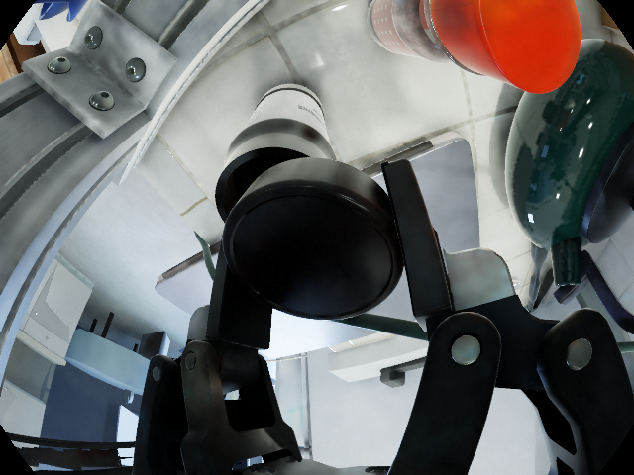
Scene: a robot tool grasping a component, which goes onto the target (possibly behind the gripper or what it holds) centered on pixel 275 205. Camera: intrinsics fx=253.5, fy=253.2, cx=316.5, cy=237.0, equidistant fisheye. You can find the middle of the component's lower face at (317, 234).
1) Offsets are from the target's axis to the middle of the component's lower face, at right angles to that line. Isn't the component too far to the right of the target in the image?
Yes

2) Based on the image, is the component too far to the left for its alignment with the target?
No

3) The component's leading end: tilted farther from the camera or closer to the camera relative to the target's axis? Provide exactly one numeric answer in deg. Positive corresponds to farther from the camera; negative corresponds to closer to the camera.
+4

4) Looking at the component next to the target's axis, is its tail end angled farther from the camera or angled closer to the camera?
Closer

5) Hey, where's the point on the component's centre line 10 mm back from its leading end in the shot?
(311, 258)

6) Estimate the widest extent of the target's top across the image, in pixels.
124 px

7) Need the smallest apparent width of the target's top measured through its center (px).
100 px

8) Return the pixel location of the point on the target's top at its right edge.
(337, 207)

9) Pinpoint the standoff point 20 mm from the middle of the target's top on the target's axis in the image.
(269, 250)

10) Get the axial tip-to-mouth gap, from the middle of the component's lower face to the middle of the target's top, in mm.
14 mm

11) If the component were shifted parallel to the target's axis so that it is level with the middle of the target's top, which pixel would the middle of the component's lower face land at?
(315, 204)

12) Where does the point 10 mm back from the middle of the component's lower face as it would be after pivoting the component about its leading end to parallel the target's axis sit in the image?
(318, 261)
